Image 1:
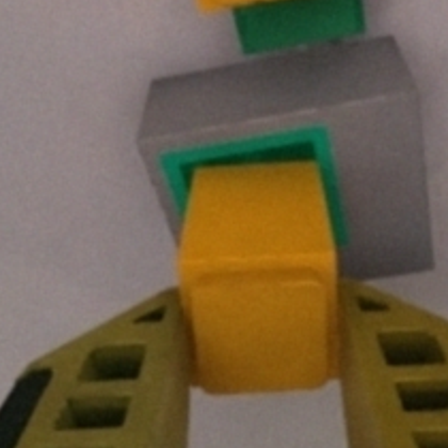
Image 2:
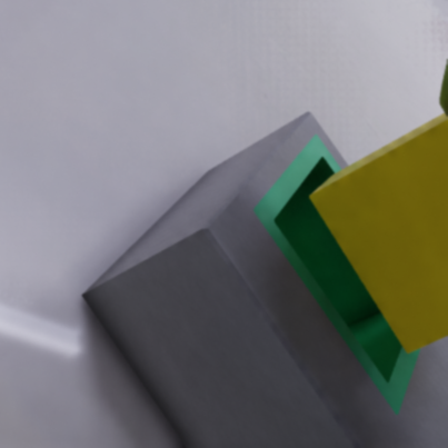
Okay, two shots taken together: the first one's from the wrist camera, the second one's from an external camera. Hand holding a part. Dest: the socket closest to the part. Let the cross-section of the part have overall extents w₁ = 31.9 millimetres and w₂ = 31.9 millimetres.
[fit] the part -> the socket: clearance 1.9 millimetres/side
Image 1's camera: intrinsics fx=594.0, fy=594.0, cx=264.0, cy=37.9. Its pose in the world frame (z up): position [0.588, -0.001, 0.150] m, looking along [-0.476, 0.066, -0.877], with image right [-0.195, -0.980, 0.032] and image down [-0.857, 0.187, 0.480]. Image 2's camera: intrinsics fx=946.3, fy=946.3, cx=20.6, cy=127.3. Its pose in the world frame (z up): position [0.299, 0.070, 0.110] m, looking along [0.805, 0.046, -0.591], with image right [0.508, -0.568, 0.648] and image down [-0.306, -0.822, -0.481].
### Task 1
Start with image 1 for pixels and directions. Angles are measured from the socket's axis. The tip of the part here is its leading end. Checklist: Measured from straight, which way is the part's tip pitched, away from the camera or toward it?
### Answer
The tip is pitched 12° away from the camera.
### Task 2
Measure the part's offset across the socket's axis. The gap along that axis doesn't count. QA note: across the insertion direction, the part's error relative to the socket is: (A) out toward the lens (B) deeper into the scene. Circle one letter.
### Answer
B
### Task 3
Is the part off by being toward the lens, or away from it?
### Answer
Away from the lens, 1.9 mm.
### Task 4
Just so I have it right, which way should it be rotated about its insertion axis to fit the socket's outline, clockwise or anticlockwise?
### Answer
Anticlockwise
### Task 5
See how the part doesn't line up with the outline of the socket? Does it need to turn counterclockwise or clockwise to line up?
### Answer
counterclockwise
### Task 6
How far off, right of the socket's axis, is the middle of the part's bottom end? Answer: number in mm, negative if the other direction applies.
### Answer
0.2
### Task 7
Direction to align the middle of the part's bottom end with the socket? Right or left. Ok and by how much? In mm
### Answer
left, 0.2 mm
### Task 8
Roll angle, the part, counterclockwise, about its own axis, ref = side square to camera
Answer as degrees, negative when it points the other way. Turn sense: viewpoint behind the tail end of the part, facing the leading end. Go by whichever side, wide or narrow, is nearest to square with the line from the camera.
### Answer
3
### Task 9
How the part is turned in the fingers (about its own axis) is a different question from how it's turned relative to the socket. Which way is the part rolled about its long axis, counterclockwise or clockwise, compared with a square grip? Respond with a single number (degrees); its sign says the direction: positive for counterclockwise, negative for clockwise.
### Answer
1
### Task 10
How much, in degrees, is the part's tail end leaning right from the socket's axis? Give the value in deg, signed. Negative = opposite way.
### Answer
-1
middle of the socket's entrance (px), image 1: [258, 202]
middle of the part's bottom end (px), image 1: [259, 217]
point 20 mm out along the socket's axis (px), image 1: [260, 261]
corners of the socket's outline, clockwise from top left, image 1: [177, 164], [312, 140], [332, 237], [210, 257]
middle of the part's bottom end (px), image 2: [366, 256]
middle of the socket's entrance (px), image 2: [352, 260]
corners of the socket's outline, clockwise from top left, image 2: [322, 155], [421, 295], [388, 384], [273, 220]
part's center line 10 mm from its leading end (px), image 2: [414, 232]
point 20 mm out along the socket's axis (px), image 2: [445, 217]
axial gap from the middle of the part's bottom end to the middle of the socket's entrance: 3.7 mm
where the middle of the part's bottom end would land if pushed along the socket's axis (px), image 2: [350, 264]
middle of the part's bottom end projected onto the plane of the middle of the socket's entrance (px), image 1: [259, 207]
